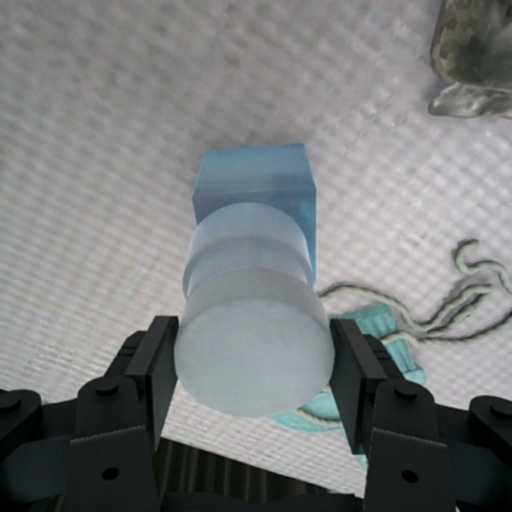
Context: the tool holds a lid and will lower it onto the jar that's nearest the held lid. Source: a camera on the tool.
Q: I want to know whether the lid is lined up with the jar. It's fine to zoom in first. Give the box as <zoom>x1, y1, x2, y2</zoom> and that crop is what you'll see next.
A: <zoom>130, 170, 370, 410</zoom>
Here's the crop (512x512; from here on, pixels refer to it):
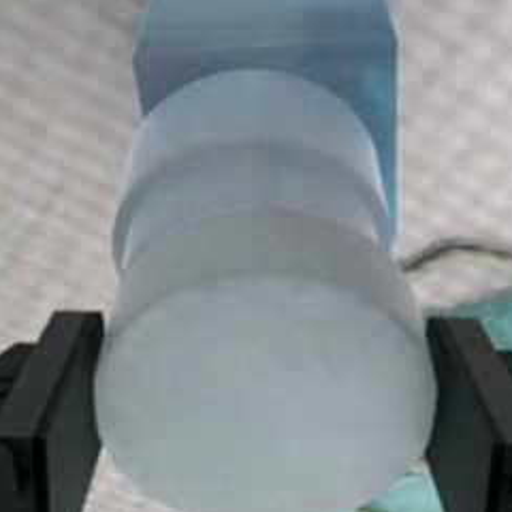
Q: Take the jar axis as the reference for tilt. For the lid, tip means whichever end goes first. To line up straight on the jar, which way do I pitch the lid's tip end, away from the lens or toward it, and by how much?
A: Toward the lens, 5°
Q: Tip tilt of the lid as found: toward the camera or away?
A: As found, the tip is tilted 5° away from the camera.
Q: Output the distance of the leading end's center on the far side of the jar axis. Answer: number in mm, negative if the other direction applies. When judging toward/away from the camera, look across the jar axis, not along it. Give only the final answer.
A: 0.9
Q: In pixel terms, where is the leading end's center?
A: [265, 334]
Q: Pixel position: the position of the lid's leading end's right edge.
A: [420, 335]
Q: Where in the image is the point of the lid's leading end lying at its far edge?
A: [265, 445]
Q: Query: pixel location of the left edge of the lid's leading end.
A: [110, 334]
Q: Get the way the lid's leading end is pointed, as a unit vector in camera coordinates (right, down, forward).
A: [0.00, -0.50, 0.86]
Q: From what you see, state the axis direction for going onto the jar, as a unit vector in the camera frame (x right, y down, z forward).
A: [-0.01, -0.58, 0.81]
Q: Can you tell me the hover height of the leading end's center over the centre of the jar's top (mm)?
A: 3.3
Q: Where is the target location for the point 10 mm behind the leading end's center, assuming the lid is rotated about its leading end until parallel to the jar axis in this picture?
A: [266, 381]
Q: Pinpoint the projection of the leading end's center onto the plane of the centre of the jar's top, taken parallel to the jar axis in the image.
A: [265, 320]
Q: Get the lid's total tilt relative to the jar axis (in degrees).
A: 5
